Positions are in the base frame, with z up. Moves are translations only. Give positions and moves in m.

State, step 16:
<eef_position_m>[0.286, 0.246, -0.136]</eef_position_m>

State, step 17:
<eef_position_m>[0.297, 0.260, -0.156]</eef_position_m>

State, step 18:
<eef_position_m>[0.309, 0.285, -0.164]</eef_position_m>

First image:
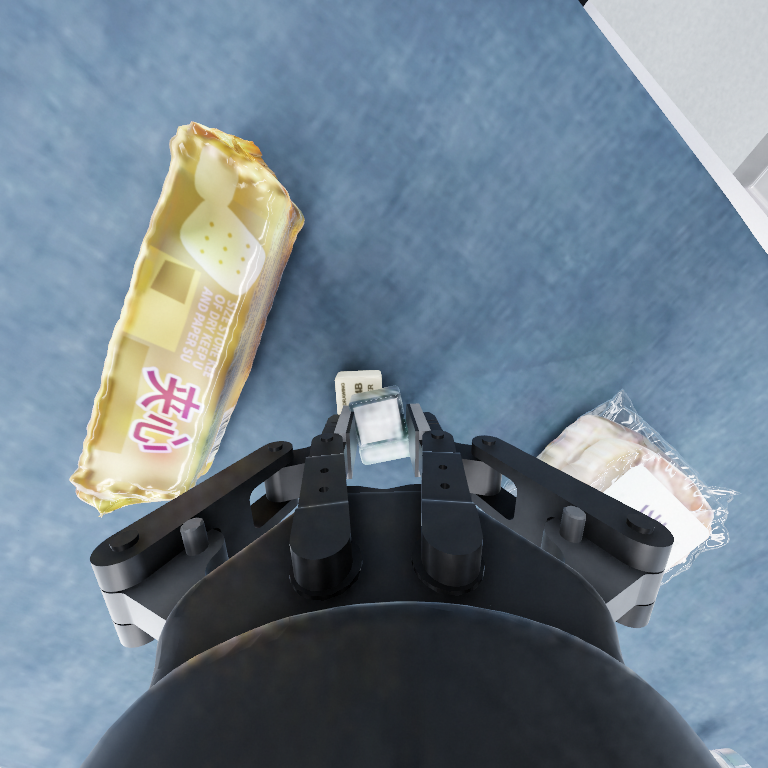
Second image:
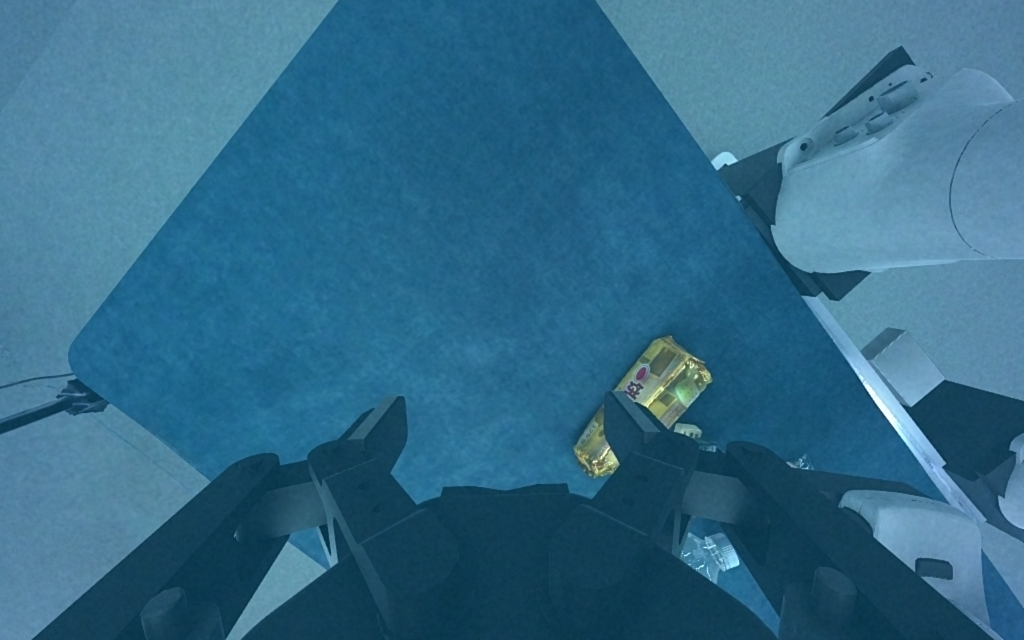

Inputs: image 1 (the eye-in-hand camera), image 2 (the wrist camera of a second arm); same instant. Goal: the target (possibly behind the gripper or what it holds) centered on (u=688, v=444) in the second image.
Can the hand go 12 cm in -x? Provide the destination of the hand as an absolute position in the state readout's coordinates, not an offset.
[0.189, 0.285, -0.164]
